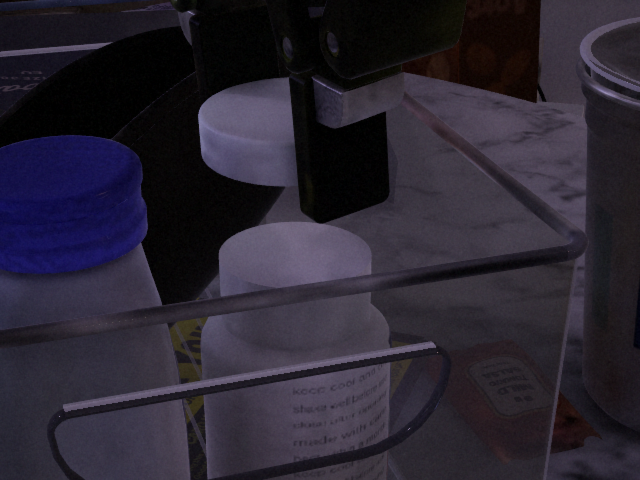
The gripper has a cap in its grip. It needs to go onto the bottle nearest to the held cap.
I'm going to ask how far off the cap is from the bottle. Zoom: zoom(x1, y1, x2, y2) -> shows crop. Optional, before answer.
zoom(200, 60, 510, 370)
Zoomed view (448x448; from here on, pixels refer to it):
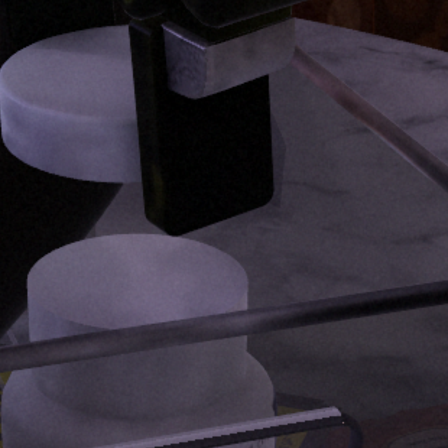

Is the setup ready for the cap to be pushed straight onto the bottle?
Yes. It's lined up and straight, so slide it straight on.

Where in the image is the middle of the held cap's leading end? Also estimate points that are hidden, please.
(134, 128)

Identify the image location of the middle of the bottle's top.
(137, 278)

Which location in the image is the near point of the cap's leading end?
(134, 183)

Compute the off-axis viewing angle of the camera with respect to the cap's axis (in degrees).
67.3 degrees

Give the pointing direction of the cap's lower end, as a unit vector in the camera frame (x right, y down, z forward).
[0.02, 0.89, 0.46]

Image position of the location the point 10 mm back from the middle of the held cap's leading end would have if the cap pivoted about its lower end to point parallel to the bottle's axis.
(134, 74)

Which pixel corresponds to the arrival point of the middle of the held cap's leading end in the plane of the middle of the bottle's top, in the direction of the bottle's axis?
(135, 279)

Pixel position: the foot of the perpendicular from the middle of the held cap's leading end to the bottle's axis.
(136, 128)
